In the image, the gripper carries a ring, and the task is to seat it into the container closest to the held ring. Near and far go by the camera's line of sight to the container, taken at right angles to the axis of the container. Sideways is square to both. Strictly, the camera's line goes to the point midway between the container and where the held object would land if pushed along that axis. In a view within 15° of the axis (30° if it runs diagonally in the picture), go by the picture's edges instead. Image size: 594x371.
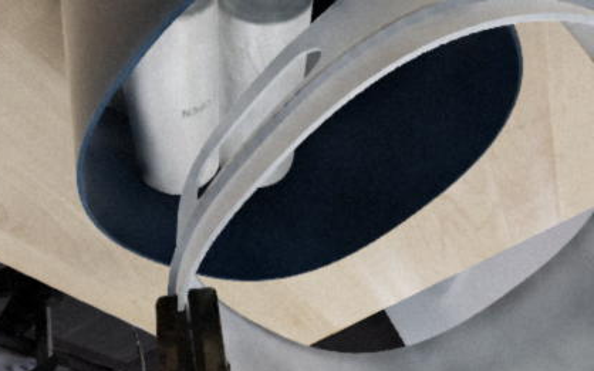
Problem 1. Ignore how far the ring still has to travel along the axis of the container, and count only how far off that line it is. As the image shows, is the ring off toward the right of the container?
Yes
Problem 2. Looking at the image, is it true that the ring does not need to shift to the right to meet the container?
Yes
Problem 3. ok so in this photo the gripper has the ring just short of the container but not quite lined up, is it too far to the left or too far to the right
too far to the right
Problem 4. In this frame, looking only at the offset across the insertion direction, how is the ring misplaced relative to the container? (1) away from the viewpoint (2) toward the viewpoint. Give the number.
1
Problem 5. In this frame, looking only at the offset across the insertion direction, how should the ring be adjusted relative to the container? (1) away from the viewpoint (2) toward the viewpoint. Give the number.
2
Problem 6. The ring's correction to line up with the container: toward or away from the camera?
Toward
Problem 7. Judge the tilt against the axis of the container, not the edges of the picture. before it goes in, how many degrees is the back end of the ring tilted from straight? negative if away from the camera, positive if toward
+17°
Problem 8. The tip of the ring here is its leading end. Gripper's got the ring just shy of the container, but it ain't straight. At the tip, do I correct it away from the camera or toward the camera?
Toward
